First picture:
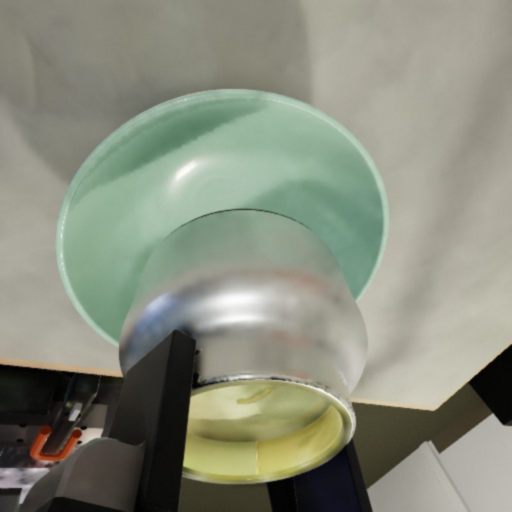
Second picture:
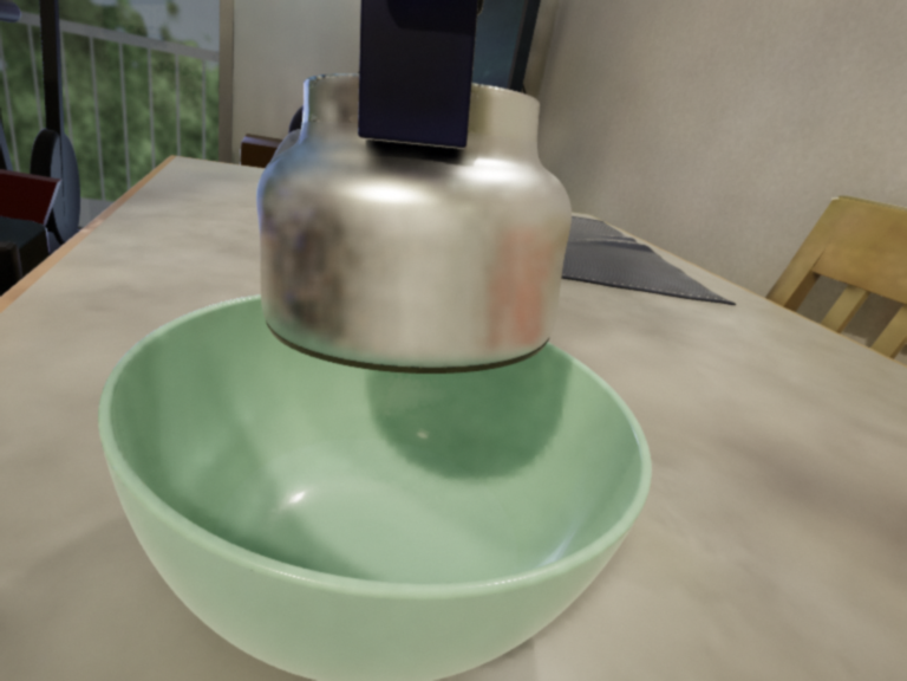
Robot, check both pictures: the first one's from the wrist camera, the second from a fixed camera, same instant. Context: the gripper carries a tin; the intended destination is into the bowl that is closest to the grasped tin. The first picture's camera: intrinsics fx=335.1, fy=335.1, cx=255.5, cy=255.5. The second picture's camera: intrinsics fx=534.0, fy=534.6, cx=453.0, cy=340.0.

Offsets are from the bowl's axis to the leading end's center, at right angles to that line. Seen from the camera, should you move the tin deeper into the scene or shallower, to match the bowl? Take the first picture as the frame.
Deeper

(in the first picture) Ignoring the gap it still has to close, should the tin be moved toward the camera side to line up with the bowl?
No

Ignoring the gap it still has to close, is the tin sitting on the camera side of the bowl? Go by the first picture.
Yes

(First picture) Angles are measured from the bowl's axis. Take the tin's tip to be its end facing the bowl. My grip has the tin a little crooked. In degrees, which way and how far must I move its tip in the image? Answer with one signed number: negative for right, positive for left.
8°

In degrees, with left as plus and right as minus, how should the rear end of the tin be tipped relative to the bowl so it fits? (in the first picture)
-8°

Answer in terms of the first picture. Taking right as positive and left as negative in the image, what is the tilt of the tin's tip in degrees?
8°
